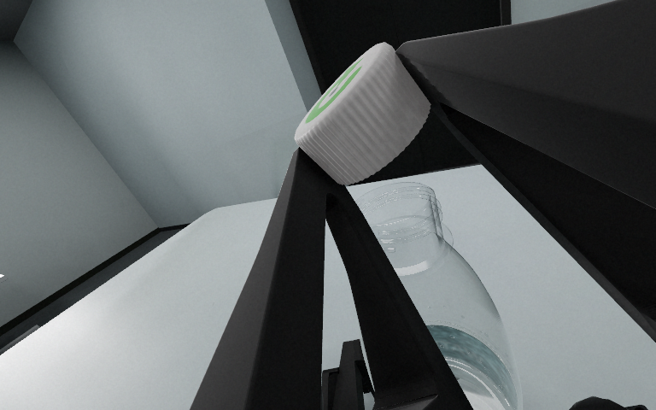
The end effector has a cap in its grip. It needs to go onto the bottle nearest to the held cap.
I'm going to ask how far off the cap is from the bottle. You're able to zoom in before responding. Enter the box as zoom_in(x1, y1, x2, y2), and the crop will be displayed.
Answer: zoom_in(260, 20, 540, 300)
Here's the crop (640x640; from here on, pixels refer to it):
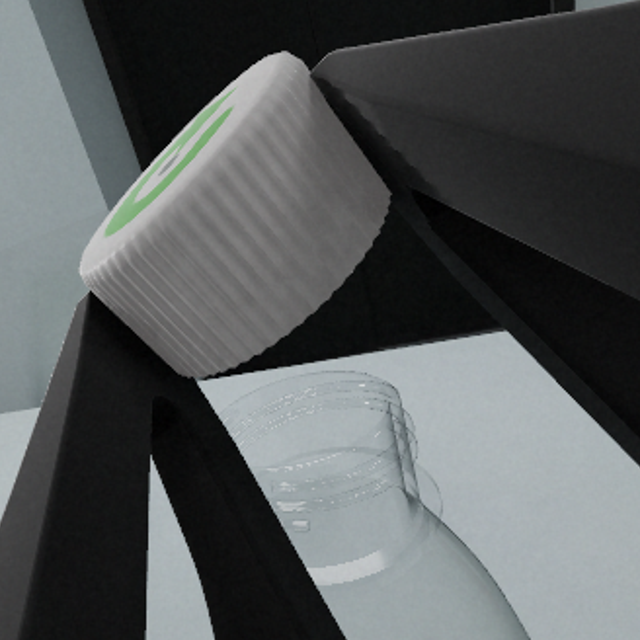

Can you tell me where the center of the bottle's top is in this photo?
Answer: x=294, y=415

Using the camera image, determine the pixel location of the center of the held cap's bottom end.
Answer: x=266, y=275

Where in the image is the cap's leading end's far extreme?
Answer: x=247, y=239

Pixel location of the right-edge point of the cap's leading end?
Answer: x=384, y=178

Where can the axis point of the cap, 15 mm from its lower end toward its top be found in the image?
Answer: x=181, y=178

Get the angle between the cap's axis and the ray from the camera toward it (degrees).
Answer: 69 deg

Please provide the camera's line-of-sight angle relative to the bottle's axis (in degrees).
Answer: 63 deg

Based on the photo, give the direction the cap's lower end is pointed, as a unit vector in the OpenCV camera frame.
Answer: [0.70, 0.59, 0.40]

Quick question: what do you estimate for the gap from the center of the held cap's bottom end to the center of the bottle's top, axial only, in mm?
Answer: 20.6 mm

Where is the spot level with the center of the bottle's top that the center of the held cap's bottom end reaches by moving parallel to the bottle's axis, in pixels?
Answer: x=307, y=421

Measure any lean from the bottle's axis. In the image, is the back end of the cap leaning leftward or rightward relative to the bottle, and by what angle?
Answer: Leftward, 23°

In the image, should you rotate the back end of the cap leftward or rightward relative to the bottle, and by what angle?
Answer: Rightward, 23°

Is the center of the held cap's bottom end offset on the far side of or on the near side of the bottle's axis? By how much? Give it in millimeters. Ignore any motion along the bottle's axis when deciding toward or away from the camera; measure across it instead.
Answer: near side, 2.8 mm

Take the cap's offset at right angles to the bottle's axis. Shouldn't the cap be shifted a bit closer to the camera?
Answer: No

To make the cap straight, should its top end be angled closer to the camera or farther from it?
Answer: It should be angled farther from the camera.

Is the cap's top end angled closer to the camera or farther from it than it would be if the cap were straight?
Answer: It's angled closer to the camera.
